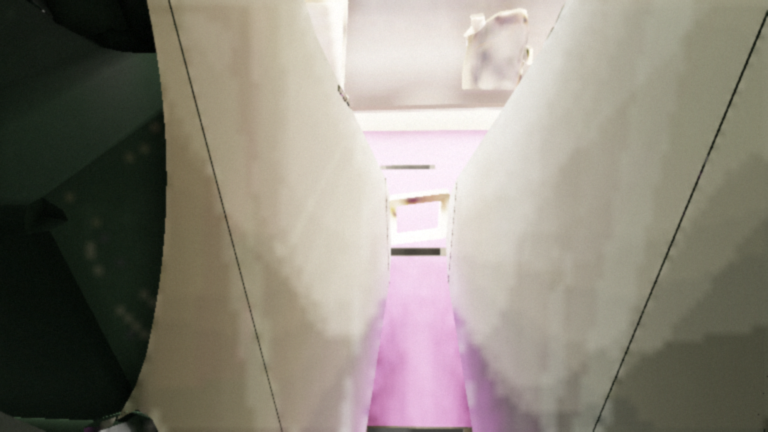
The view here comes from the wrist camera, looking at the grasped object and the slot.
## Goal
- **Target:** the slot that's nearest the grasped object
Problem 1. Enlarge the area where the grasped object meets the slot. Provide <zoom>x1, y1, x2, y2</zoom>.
<zoom>330, 160, 470, 300</zoom>
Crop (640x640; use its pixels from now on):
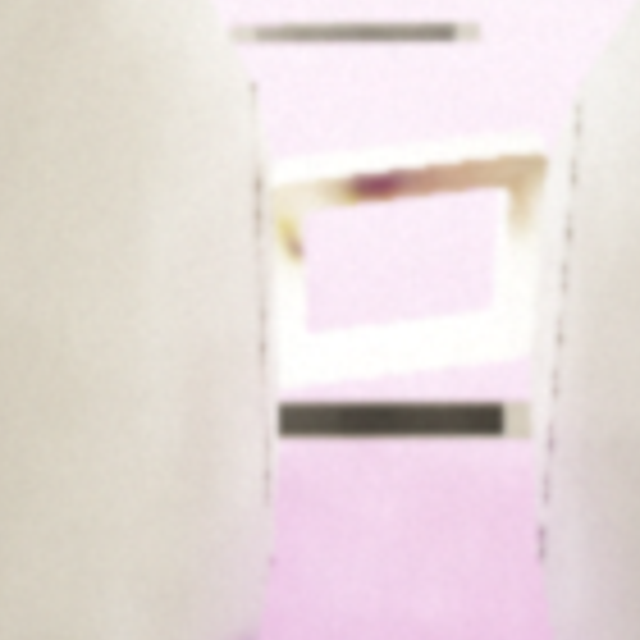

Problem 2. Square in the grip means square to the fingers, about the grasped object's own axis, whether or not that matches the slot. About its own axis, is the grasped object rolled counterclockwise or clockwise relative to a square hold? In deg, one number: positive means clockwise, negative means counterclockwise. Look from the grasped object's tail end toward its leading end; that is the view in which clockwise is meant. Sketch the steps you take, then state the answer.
Across its leading end, its midline runs from [266, 378] to [532, 343]
Square in the fingers, that would run from [264, 357] to [537, 364]
So it's rolled about 13° counterclockwise
Answer: -13

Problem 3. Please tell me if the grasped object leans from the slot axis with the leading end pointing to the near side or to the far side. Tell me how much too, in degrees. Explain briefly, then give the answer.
If it were straight, the grasped object would be seen about 57° from end-on
It's seen about 45° from end-on
Its tail end leans 57 - 45 = 12° to the near side, so its leading end points to the far side
Answer: 12 degrees to the far side

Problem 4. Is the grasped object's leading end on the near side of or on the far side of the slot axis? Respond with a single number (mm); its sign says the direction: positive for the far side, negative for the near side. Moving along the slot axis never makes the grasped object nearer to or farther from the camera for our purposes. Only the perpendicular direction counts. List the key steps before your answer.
Leading end at [400, 361], slot at [366, 419]
Gap along the axis ≈ 7.5 mm
Pushed straight in, it lands at [398, 481]
Its miss has a component of 61.2 px to the near side
Scale that way ≈ 11.03 px/mm
Offset = 61.2 / 11.03 = 5.5 mm
Answer: -5.5

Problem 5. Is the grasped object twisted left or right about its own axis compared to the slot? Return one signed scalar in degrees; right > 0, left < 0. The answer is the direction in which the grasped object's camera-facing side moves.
11

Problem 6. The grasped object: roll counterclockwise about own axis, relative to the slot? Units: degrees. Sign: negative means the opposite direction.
11

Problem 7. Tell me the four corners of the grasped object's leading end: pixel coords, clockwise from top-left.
[263, 367], [528, 332], [537, 354], [268, 390]

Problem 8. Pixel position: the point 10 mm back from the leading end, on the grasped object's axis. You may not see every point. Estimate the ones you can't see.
[405, 210]

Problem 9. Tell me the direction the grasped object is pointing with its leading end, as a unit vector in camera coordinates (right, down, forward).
[0.03, 0.74, 0.67]

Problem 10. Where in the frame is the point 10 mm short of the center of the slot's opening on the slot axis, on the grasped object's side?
[368, 260]

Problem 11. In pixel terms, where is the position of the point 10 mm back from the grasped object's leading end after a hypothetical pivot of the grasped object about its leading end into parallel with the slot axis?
[403, 186]

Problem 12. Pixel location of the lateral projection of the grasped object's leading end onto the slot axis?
[367, 302]
